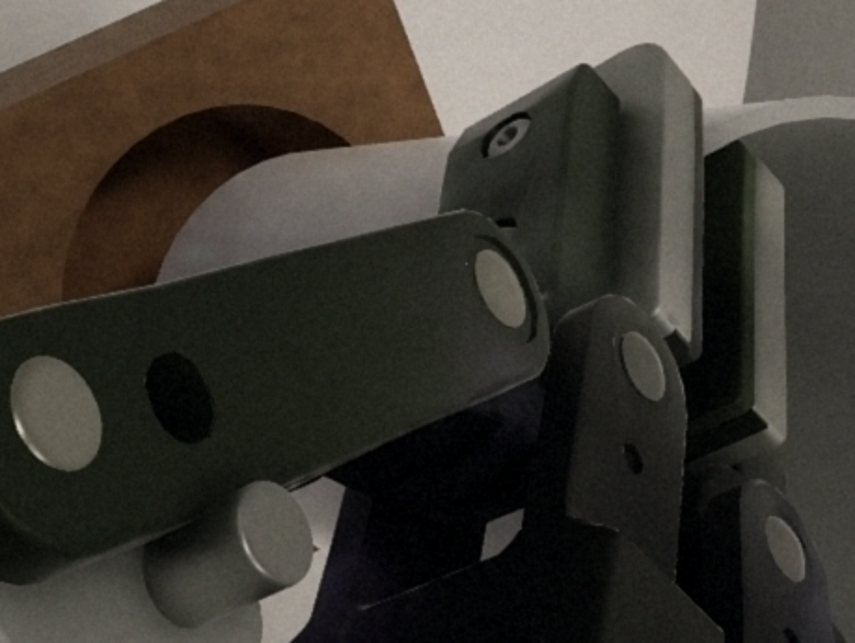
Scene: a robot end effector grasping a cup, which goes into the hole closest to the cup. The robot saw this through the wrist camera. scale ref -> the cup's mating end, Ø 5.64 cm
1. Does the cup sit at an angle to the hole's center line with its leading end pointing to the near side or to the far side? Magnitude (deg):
0°
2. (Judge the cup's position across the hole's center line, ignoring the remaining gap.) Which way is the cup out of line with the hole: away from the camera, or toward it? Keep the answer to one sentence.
It is out of line away from the camera.
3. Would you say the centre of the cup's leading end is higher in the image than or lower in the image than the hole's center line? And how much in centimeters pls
Lower, 0.29 cm
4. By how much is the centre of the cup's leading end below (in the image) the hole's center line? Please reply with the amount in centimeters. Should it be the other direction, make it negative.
0.29
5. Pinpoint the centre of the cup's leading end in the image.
(319, 332)
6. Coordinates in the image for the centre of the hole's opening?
(245, 296)
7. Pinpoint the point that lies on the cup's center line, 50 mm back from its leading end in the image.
(493, 373)
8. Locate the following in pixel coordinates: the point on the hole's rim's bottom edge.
(203, 482)
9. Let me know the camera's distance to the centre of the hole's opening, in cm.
30.8 cm
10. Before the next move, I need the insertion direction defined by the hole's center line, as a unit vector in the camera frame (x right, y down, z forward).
[-0.46, -0.09, 0.88]
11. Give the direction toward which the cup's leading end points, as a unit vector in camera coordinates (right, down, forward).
[-0.46, -0.09, 0.89]
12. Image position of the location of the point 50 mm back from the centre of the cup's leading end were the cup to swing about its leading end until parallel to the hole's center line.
(495, 374)
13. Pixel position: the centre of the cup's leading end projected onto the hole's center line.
(301, 307)
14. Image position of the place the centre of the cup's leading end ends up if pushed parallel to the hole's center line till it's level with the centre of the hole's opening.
(262, 319)
